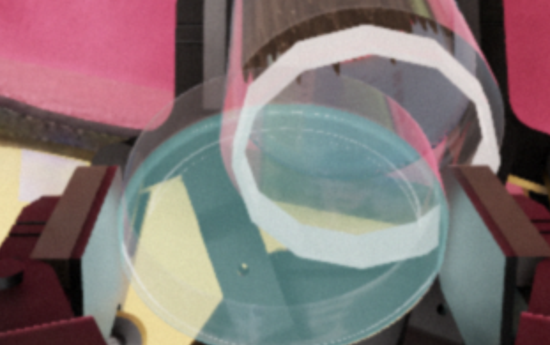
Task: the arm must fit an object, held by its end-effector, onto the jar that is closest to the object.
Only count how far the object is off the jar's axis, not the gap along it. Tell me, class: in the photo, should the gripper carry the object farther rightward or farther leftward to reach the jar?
It should carry it farther rightward.
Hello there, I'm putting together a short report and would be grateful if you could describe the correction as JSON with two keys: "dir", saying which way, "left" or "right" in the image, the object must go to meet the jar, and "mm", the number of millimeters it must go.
{"dir": "right", "mm": 15.6}
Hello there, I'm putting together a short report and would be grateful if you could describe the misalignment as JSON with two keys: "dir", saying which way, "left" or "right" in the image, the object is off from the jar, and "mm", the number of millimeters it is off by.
{"dir": "left", "mm": 15.6}
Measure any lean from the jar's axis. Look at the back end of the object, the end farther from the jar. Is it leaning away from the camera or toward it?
Away
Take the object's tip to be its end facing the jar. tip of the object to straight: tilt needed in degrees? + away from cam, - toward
+4°
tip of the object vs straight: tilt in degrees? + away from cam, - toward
-4°
